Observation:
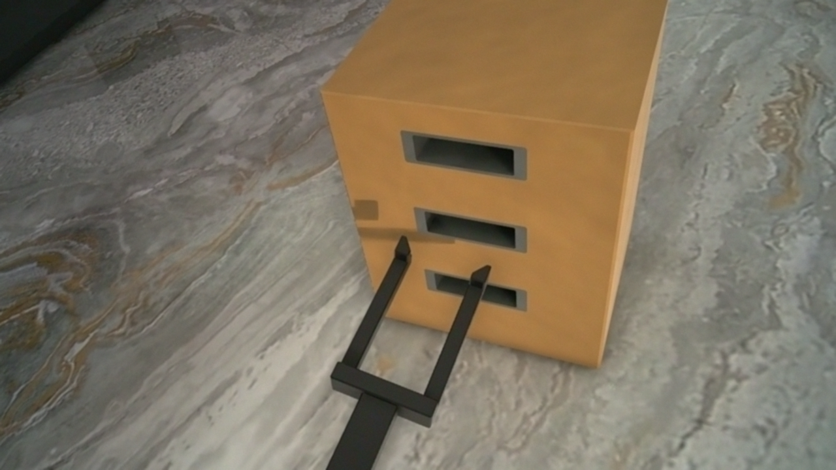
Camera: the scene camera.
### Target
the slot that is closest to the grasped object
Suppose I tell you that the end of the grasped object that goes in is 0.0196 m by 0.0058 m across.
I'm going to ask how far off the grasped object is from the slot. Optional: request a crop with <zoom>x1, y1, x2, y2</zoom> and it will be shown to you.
<zoom>330, 100, 700, 470</zoom>
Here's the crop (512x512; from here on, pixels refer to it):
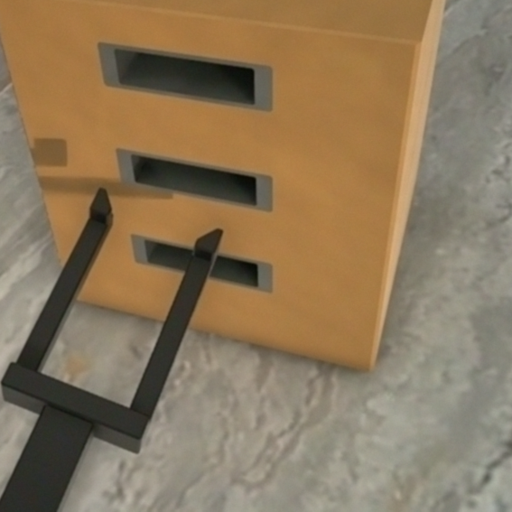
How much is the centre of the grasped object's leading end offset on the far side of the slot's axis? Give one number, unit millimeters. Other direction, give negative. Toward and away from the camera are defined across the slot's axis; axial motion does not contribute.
0.0
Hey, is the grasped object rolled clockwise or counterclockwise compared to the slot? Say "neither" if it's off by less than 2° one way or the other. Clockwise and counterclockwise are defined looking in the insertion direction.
Clockwise
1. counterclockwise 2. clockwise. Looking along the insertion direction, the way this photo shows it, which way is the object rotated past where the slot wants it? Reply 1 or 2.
2
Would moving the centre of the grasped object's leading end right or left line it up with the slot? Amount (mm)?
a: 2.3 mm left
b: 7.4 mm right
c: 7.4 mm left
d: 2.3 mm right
d
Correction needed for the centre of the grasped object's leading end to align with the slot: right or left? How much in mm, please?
Right, 2.3 mm
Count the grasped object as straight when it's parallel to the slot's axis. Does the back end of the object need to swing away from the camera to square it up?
No
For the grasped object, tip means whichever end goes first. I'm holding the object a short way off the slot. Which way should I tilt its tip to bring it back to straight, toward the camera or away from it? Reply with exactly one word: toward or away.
away
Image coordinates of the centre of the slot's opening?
[193, 179]
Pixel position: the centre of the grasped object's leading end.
[159, 217]
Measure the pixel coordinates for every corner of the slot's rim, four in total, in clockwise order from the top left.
[130, 153], [256, 176], [256, 206], [134, 182]
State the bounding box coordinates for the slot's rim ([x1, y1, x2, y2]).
[130, 153, 256, 206]
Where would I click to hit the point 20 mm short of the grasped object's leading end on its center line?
[109, 329]
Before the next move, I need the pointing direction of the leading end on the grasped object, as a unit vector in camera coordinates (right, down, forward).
[0.37, -0.75, 0.55]
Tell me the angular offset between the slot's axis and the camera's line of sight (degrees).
50°
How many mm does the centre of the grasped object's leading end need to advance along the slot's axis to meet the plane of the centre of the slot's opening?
9.5 mm
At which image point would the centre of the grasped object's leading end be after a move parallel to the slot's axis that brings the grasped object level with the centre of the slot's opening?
[180, 173]
